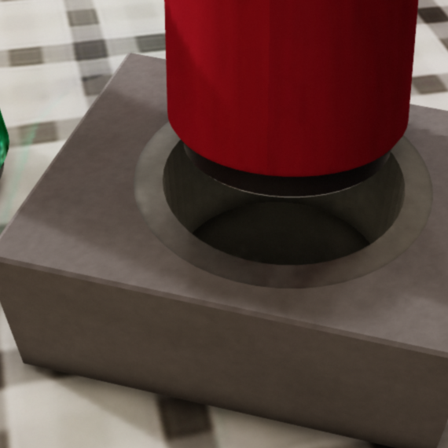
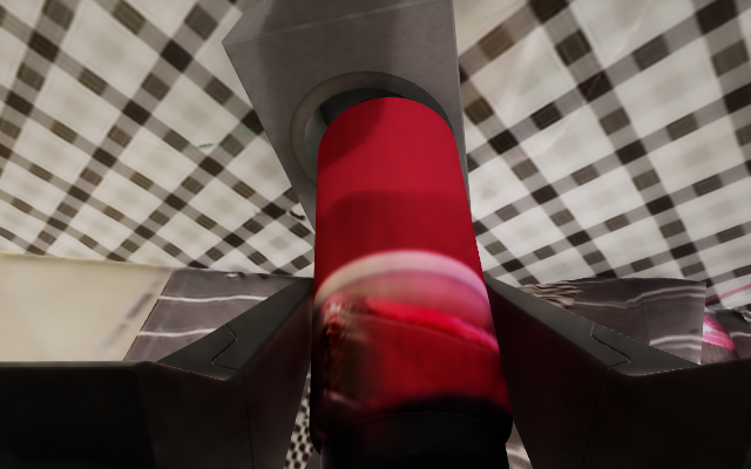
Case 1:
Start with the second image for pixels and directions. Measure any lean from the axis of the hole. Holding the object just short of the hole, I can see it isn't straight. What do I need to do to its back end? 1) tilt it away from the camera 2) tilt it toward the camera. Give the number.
1

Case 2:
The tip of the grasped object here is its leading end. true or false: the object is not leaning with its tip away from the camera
false

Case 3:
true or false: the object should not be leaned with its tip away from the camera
true

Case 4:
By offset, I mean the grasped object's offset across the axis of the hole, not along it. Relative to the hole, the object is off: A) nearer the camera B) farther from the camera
A

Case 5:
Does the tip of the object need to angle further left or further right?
Further right

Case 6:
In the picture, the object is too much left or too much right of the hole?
Too much right
